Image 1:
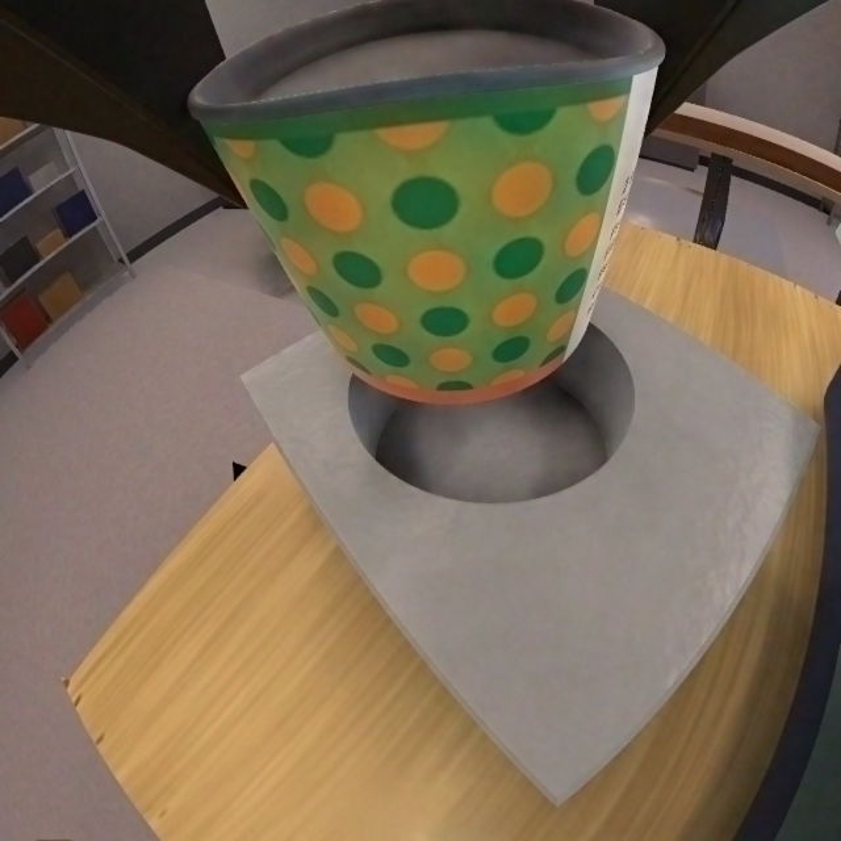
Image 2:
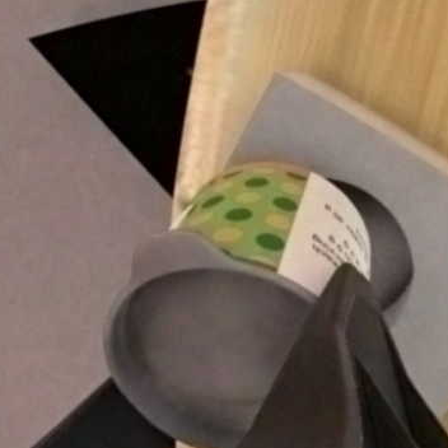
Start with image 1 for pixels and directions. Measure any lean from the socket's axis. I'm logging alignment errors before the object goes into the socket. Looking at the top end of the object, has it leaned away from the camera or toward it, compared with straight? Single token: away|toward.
toward

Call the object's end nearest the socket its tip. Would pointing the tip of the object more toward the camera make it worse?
No

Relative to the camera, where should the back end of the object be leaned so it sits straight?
Away from the camera

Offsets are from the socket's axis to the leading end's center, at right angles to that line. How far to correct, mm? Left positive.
-6.9 mm

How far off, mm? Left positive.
6.9 mm

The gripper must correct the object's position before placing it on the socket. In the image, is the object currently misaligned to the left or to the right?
To the left

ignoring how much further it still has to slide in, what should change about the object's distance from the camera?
make it closer

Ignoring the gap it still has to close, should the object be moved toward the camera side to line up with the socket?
Yes
